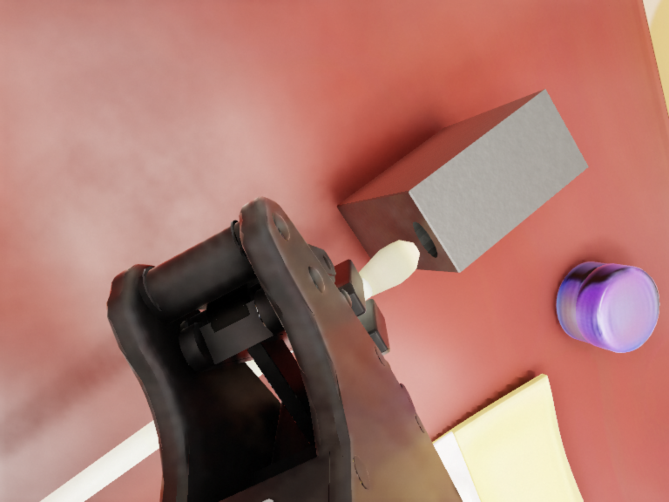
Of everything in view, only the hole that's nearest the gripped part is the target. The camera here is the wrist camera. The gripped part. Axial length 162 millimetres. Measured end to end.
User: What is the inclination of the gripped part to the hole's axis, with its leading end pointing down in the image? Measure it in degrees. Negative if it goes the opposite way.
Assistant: 3

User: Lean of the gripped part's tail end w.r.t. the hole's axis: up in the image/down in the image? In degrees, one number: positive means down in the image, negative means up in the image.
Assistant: -3

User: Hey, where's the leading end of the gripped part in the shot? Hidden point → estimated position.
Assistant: (415, 248)

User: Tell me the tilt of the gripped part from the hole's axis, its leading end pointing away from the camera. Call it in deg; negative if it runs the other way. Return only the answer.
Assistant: -3

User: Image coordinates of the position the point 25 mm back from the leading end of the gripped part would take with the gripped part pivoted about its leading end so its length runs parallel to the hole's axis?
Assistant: (346, 303)

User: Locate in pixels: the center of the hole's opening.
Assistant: (425, 239)

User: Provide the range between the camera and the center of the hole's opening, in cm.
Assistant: 16.6 cm

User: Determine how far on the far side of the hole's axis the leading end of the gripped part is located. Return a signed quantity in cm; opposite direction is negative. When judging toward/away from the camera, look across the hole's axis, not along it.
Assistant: 0.0

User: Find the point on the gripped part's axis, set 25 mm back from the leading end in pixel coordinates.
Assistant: (342, 300)

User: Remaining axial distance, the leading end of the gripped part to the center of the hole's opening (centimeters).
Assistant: 0.4 cm

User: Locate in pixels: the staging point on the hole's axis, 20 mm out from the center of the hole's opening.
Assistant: (370, 282)

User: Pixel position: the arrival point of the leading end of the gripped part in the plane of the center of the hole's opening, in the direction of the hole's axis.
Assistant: (425, 240)

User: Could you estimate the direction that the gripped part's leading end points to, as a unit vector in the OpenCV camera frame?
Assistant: [0.81, -0.56, 0.20]
